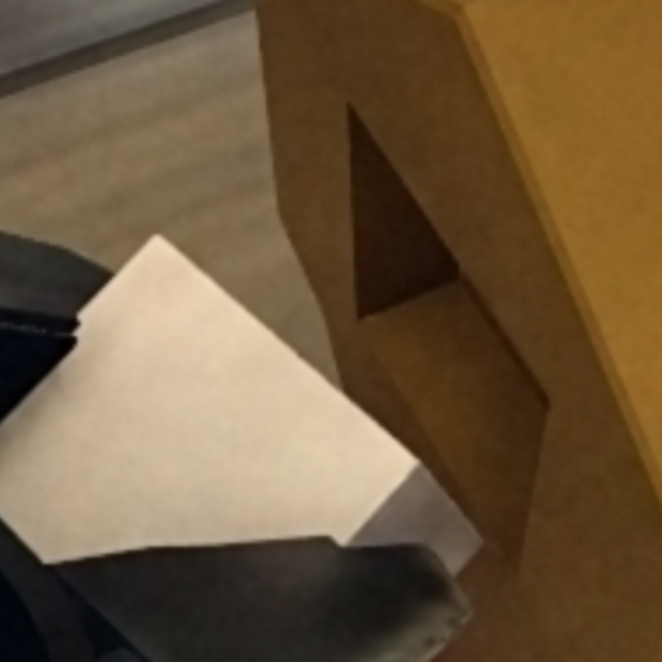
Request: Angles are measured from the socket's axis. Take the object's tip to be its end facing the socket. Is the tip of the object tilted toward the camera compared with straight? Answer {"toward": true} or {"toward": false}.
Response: {"toward": true}
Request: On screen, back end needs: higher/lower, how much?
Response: Higher, 23°
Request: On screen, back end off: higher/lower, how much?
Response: Lower, 23°
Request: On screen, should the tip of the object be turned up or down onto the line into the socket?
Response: down
